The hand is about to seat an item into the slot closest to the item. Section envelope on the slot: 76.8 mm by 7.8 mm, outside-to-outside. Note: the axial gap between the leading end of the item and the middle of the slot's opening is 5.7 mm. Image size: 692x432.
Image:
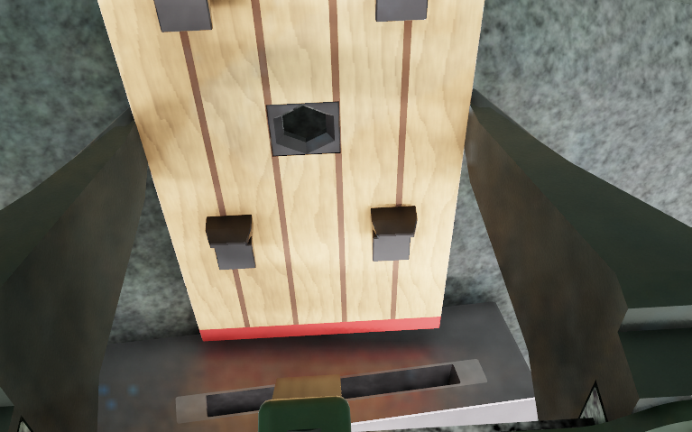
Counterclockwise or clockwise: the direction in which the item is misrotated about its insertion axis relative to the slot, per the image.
clockwise

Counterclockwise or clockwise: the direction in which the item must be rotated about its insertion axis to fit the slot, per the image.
counterclockwise

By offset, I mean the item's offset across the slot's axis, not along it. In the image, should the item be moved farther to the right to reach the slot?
Yes

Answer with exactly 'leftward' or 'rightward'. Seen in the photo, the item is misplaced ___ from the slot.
leftward

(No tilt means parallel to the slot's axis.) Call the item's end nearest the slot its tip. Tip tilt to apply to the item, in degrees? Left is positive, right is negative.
+4°

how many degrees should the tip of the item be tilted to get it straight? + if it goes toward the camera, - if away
+12°

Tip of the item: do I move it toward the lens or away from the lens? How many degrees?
Toward the lens, 12°

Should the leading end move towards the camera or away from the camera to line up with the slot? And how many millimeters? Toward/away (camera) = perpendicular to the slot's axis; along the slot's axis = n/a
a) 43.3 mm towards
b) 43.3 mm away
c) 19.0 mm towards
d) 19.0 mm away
c
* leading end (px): (321, 328)
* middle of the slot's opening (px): (335, 389)
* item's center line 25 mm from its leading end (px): (317, 282)
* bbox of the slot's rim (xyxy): [205, 364, 461, 417]
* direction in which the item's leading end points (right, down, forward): [0.02, 0.64, 0.77]
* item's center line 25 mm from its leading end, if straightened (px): (324, 269)
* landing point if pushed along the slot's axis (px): (320, 340)
